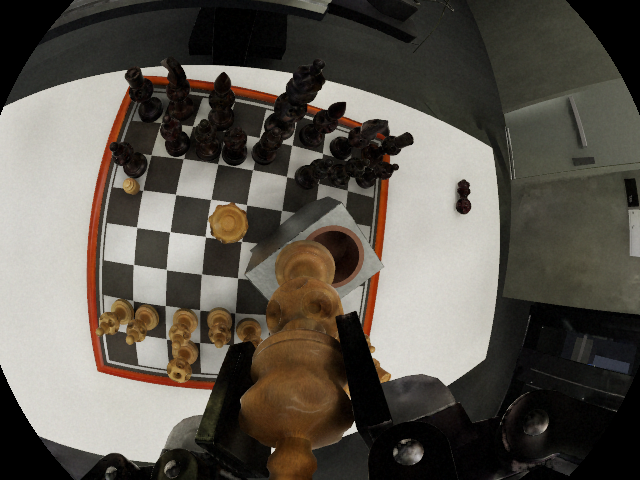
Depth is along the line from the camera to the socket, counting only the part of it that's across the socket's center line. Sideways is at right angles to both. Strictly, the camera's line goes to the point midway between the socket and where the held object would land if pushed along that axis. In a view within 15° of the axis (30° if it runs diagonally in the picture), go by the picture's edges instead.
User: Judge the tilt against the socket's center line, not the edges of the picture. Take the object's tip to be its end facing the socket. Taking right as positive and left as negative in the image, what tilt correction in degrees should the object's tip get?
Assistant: -4.5°

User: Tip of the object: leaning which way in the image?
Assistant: Right

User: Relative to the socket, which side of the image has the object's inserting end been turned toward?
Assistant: Right

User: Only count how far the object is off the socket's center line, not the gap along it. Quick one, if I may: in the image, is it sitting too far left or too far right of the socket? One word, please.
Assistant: left

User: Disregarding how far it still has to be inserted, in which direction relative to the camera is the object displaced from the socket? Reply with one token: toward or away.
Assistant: toward

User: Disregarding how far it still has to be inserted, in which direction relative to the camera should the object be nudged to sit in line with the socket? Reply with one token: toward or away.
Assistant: away
